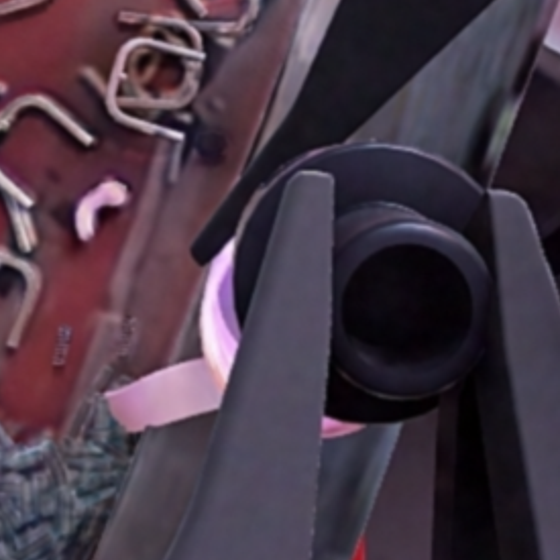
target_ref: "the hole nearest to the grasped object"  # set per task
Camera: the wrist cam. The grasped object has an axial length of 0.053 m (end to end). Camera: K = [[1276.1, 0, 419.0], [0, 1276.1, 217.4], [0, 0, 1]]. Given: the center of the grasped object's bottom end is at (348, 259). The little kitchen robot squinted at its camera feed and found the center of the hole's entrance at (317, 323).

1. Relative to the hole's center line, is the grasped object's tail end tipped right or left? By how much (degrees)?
0°

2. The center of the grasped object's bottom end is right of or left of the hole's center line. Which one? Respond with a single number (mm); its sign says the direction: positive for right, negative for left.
2

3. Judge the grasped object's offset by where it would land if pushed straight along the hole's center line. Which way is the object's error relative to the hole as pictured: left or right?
Right

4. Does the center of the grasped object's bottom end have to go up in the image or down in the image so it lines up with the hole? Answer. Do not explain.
down

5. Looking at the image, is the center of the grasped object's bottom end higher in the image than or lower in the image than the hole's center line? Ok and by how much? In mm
higher, 10 mm
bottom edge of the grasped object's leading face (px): (348, 374)
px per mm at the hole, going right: 7.5
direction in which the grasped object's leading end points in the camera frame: [-0.14, -0.04, 0.99]

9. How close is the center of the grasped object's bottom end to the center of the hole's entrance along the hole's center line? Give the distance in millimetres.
Unclear when looking along the axis: probably 8 to 26 mm. A side view would settle it.
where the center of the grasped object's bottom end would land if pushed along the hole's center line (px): (335, 251)
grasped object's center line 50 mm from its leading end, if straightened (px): (404, 295)
